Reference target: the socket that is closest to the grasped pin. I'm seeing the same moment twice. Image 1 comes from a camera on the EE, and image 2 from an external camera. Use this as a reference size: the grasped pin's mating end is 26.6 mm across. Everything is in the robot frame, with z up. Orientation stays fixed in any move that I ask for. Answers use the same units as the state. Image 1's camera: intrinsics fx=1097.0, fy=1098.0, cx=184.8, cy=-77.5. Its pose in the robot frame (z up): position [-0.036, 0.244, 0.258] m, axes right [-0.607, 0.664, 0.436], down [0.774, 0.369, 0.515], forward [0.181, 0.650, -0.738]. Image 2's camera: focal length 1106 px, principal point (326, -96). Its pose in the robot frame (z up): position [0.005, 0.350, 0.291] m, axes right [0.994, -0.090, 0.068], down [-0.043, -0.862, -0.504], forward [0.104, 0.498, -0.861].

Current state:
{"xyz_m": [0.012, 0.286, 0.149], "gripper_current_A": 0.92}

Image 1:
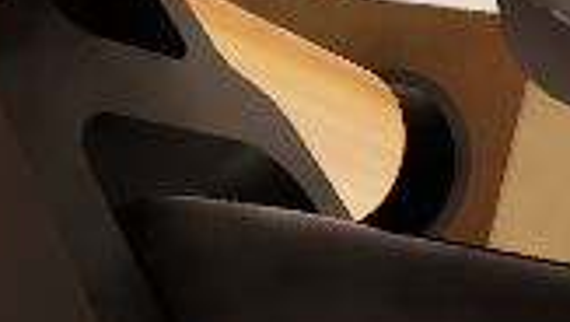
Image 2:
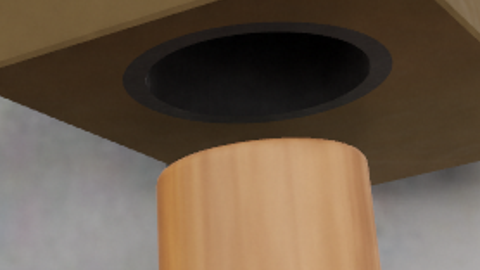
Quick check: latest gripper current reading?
0.92 A

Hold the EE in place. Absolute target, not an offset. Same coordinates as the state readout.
[0.012, 0.286, 0.149]
